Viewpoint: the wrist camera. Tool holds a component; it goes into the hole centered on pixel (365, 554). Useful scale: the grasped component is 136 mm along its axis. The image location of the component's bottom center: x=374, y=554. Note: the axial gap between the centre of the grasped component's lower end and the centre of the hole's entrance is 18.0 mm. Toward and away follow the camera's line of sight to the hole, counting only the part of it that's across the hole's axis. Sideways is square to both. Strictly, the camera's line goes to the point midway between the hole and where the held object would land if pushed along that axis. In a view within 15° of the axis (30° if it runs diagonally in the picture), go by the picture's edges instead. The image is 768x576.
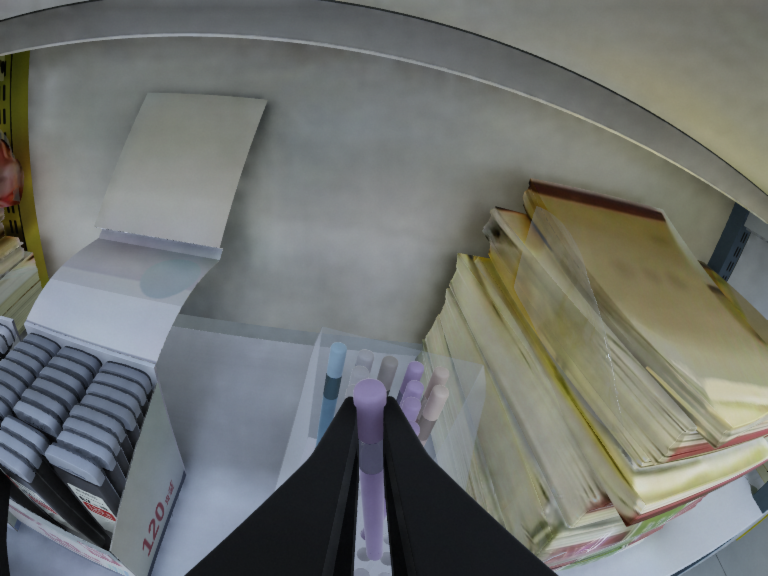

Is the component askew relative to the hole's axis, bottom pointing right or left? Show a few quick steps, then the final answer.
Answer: Bottom at x=374, y=554
50 mm back along its center line: x=373, y=520
If it were straight, that would be at x=396, y=518
The difference has a component of 19.5 px left
At about 2.31 px/mm, that's 19.5 / 2.31 = 8.4 mm
Its tail end leans asin(8.4 / 50) = 10° that way, so its bottom points right
Final answer: Right
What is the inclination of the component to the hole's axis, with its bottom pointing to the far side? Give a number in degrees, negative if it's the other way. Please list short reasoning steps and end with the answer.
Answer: Bottom at x=374, y=554
50 mm back along its center line: x=373, y=520
If it were straight, that would be at x=396, y=518
The difference has a component of 10.6 px to the near side
At about 1.99 px/mm, that's 10.6 / 1.99 = 5.3 mm
Its tail end leans asin(5.3 / 50) = 6° that way, so its bottom points to the far side
Final answer: +6
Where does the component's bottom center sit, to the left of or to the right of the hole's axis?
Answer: Right
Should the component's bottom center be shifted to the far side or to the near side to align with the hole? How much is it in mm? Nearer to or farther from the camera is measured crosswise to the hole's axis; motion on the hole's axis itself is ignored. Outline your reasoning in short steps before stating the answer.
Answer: Bottom at x=374, y=554, hole at x=365, y=554
Gap along the axis ≈ 18.0 mm
Pushed straight in, it lands at x=368, y=563
Its miss has a component of 6.9 px to the near side
Scale that way ≈ 1.53 px/mm
Offset = 6.9 / 1.53 = 4.5 mm
Final answer: Far side, 4.5 mm
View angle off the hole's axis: 21 degrees
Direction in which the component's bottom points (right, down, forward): [-0.01, 0.85, 0.53]
